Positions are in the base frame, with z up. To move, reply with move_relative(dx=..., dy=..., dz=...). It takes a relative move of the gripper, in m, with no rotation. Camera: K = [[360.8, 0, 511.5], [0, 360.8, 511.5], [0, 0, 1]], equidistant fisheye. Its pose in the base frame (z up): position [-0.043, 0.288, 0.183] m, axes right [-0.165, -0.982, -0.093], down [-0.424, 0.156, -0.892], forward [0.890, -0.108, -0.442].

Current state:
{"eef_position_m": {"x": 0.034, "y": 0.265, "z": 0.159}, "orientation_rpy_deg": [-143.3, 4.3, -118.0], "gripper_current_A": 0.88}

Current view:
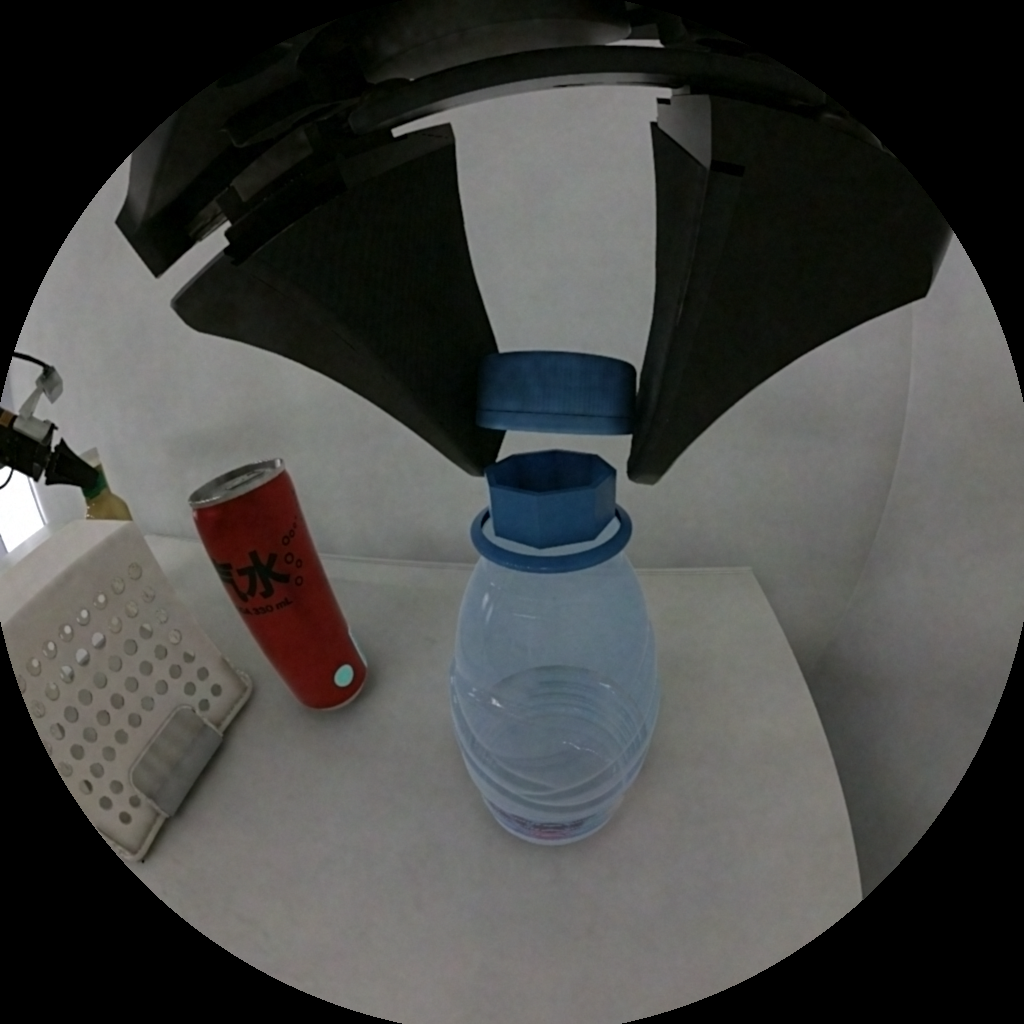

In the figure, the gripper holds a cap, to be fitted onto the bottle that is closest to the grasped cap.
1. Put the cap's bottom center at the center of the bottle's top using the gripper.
move_relative(dx=-0.005, dy=0.003, dz=-0.006)

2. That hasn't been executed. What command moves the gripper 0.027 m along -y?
move_relative(dx=0.000, dy=-0.027, dz=0.000)
